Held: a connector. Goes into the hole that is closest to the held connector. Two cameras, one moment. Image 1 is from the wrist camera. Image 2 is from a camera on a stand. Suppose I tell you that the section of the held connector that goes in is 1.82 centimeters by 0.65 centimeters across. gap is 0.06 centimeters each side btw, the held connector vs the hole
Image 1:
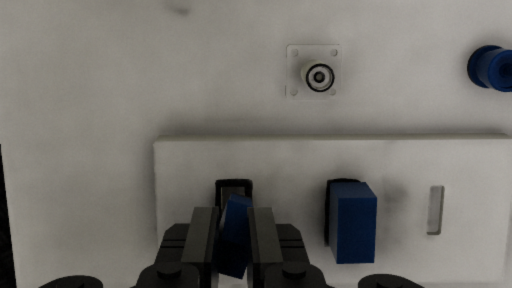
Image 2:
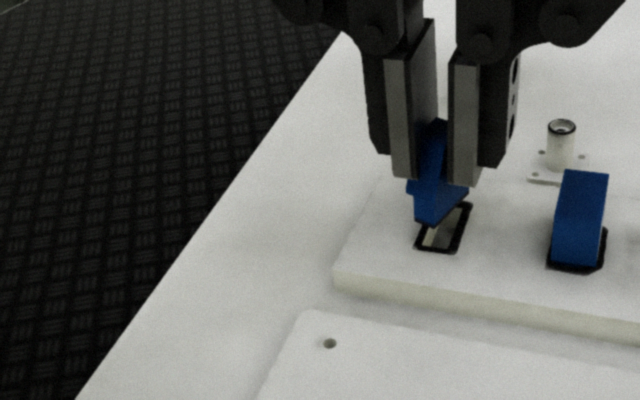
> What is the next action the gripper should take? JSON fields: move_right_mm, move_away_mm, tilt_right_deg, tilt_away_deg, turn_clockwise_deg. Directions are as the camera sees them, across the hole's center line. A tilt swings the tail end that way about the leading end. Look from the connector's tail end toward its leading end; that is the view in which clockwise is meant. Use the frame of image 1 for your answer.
{"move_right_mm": 0.2, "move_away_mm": 0.5, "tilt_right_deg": 0, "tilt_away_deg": -2, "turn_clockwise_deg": -18}
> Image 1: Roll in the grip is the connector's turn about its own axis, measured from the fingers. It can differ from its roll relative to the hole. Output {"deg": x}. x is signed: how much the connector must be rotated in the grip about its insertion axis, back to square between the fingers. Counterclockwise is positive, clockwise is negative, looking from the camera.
{"deg": 18}
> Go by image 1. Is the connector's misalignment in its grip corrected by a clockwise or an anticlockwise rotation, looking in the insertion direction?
Anticlockwise
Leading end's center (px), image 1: (232, 220)
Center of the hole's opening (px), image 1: (233, 215)
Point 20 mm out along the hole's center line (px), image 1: (232, 240)
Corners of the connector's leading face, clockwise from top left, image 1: (231, 191), (251, 197), (233, 249), (213, 243)
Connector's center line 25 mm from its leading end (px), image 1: (232, 258)
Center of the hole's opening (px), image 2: (442, 225)
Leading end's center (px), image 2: (442, 206)
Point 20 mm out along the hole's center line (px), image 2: (441, 167)
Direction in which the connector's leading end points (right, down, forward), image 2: [0.11, 0.77, 0.63]
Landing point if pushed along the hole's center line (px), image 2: (442, 224)
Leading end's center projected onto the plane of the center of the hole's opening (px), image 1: (232, 213)
